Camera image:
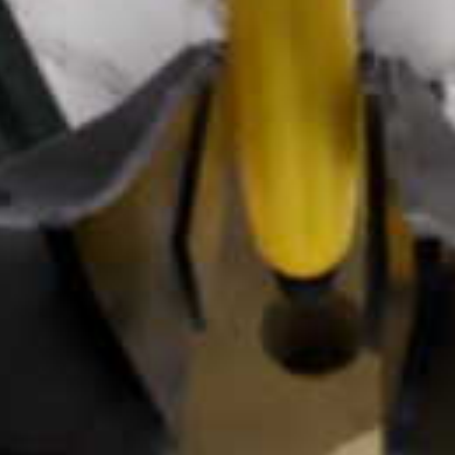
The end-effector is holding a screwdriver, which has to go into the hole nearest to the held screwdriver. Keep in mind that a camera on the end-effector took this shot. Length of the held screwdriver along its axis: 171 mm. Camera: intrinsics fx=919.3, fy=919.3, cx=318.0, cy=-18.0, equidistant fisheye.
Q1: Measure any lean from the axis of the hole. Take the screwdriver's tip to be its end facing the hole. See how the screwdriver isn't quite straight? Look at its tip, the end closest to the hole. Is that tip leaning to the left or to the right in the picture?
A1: Left
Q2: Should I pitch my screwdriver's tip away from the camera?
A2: Yes.
